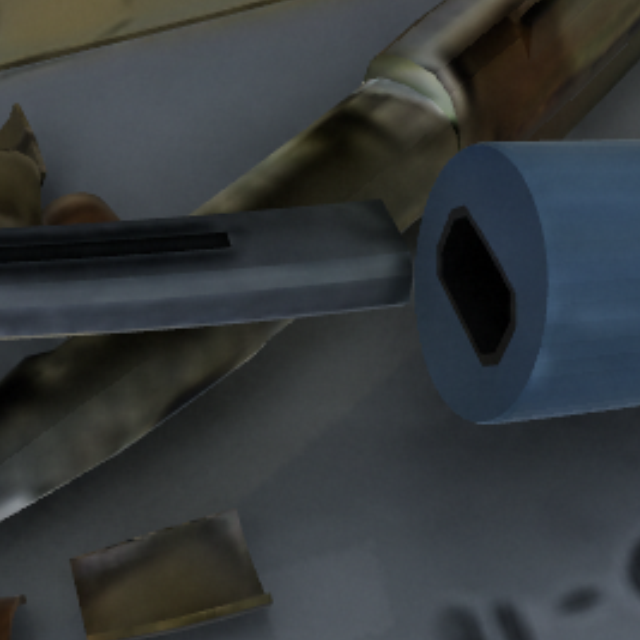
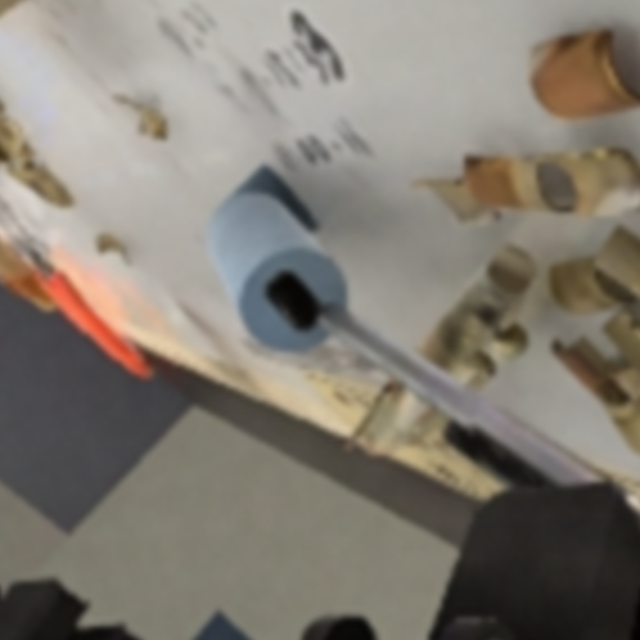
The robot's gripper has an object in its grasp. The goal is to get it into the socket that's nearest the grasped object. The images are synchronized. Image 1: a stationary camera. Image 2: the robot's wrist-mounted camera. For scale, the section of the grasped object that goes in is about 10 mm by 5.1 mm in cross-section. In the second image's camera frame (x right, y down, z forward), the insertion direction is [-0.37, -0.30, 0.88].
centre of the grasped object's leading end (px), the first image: (392, 251)
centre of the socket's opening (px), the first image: (474, 283)
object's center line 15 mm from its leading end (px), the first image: (203, 269)
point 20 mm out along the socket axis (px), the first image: (210, 292)
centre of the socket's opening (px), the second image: (295, 301)
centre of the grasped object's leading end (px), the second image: (340, 323)
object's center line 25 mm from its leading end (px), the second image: (398, 363)
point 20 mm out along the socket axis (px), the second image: (319, 338)
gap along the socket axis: 2.7 mm
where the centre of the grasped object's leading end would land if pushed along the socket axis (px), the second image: (336, 318)
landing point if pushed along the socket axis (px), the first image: (423, 250)
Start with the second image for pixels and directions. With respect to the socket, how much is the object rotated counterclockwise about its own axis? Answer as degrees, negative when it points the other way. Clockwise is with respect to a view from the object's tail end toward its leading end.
8
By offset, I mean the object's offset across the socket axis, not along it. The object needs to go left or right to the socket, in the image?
Left
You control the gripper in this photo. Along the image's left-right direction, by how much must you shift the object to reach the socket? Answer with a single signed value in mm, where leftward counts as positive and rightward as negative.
+7.6 mm
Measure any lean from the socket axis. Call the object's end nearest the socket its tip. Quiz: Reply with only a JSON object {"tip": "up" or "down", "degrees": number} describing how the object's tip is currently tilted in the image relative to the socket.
{"tip": "down", "degrees": 2}
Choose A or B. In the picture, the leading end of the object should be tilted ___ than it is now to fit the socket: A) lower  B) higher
B
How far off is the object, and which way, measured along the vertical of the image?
4.4 mm toward the bottom
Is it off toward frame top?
No
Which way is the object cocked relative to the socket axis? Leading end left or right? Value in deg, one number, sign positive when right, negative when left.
-8
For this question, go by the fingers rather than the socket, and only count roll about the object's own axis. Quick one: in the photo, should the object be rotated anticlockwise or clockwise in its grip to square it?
It should be rotated clockwise in its grip.
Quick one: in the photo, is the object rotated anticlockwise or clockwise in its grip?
It's rotated anticlockwise in its grip.
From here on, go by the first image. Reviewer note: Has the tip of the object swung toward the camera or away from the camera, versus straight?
The tip has swung 8° toward the camera.
